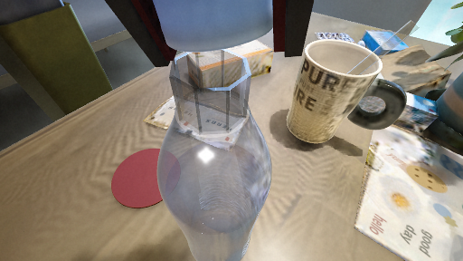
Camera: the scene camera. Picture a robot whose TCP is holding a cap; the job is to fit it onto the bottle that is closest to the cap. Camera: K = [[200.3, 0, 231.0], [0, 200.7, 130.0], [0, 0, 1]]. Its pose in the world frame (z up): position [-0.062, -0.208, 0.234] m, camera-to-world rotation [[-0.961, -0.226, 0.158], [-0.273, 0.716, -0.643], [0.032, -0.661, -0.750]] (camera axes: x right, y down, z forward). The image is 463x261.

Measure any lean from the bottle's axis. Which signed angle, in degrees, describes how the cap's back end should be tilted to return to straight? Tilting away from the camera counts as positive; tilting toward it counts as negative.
-8°
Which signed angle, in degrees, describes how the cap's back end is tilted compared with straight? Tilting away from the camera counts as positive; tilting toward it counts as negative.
+8°
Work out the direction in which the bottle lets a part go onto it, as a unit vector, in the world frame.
[0.00, 0.00, -1.00]
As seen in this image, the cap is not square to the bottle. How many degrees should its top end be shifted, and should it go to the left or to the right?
10 degrees, to the right
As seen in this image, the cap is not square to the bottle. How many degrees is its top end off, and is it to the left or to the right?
10 degrees, to the left
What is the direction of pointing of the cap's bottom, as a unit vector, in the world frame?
[-0.21, 0.08, -0.97]
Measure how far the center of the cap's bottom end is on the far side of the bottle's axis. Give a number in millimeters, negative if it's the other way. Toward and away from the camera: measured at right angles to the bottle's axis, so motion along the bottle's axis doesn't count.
+3.5
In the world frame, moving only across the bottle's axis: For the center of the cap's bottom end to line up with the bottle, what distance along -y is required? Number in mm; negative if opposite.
-4.4
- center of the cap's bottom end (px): (220, 33)
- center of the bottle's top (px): (210, 66)
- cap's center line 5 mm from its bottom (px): (217, 14)
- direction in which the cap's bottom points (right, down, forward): [0.15, 0.75, 0.65]
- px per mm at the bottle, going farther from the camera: 1.7
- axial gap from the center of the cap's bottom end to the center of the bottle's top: 9.0 mm
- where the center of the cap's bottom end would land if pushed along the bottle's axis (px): (220, 60)
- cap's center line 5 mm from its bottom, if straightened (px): (220, 14)
